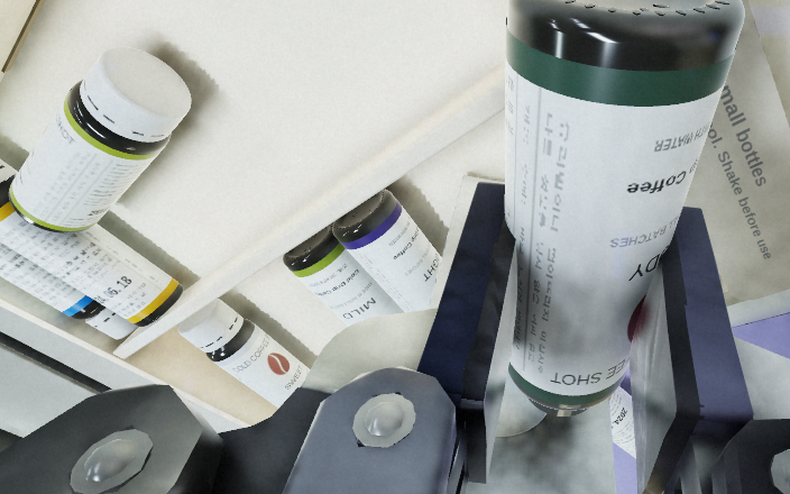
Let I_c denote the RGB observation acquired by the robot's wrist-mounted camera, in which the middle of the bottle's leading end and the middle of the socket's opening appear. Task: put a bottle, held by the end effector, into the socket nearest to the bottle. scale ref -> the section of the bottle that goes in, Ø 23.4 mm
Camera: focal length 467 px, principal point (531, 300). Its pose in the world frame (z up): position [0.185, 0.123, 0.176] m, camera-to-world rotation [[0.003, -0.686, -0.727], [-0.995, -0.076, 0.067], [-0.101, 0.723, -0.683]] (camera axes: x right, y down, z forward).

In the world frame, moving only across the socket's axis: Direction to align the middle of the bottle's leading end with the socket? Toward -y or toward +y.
+y

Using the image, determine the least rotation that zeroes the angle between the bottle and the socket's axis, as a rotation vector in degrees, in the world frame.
[0, 0, -7]

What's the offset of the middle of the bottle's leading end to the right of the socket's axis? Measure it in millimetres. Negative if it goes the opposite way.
12.3

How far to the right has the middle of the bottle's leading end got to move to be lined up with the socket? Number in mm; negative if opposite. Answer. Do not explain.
-12.3

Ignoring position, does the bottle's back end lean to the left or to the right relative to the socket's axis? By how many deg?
7° left

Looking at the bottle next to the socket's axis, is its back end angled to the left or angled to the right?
left

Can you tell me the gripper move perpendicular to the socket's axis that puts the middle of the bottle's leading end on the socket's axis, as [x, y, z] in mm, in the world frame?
[2.0, 12.1, -1.2]

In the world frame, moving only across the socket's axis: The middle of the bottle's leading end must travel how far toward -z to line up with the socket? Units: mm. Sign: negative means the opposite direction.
1.2

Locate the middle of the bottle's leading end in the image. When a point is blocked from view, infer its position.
(561, 381)

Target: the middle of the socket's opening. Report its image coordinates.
(499, 384)

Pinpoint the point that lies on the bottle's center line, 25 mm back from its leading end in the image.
(575, 298)

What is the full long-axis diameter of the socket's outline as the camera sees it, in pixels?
111

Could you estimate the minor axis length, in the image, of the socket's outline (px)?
95

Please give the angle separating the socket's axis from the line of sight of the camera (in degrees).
32

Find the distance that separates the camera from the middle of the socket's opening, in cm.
10.4 cm

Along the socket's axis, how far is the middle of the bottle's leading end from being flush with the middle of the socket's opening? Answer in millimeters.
7.1 mm

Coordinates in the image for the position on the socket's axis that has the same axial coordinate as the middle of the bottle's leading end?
(503, 366)

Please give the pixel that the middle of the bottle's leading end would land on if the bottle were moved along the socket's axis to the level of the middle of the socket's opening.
(554, 399)
